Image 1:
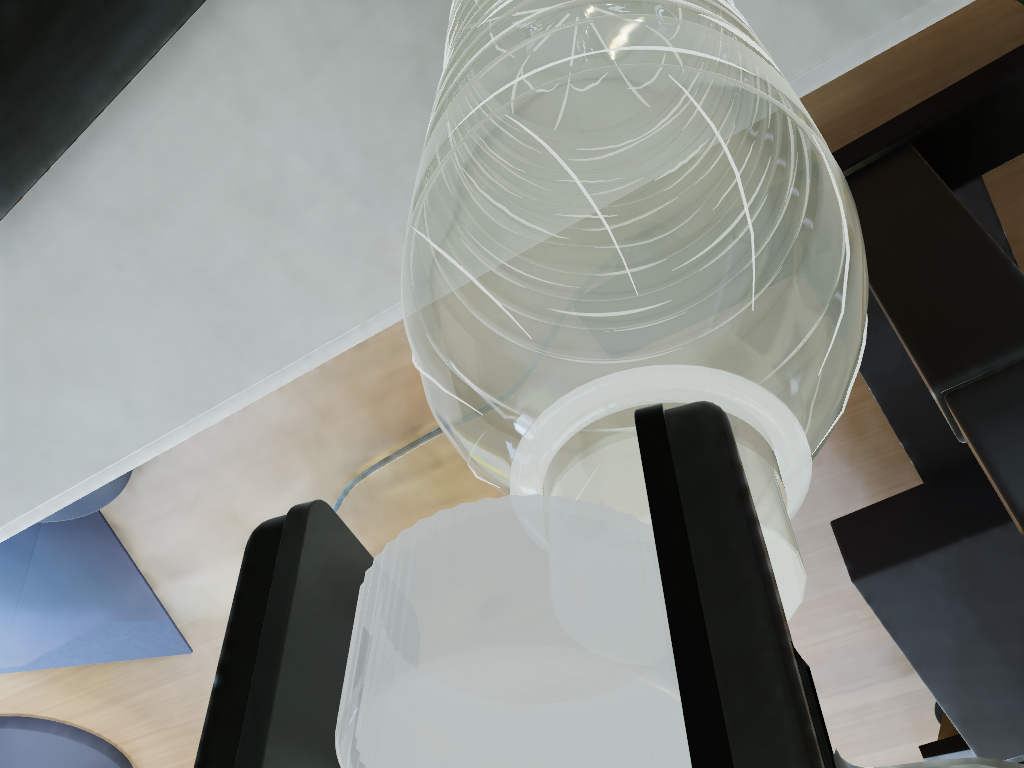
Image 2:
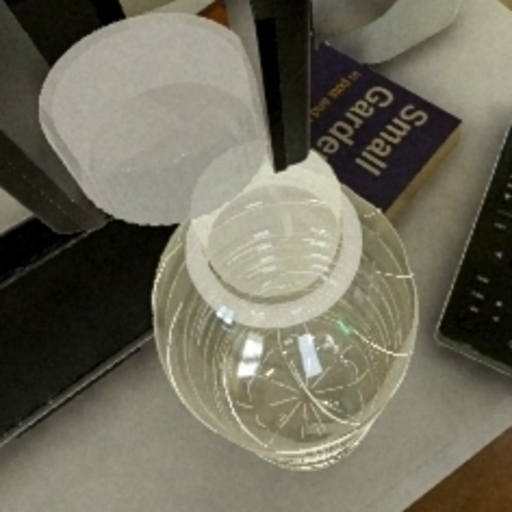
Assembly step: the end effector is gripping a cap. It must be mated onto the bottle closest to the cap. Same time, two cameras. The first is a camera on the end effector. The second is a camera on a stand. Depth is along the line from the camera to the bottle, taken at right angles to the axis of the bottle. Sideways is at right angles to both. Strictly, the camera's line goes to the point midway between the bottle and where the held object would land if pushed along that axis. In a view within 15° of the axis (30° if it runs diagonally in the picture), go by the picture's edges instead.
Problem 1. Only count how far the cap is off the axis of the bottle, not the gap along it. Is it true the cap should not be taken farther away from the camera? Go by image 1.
No
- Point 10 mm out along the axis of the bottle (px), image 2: [259, 165]

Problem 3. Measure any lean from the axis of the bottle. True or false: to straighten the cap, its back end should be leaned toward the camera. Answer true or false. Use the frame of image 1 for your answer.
false

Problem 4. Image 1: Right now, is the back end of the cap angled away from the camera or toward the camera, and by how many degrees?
Toward the camera, 2.3 degrees
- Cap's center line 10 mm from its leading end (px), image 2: [155, 97]
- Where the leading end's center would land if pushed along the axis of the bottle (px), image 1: [531, 553]
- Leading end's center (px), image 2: [174, 142]
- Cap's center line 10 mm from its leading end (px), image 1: [531, 725]
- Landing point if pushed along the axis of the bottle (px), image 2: [184, 167]
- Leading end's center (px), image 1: [531, 617]
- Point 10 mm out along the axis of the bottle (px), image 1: [692, 692]
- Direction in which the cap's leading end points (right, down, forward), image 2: [0.03, 0.55, 0.83]

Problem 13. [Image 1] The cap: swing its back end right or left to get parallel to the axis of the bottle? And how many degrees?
Right, 0.4°
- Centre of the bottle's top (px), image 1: [676, 596]
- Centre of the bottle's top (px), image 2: [266, 200]
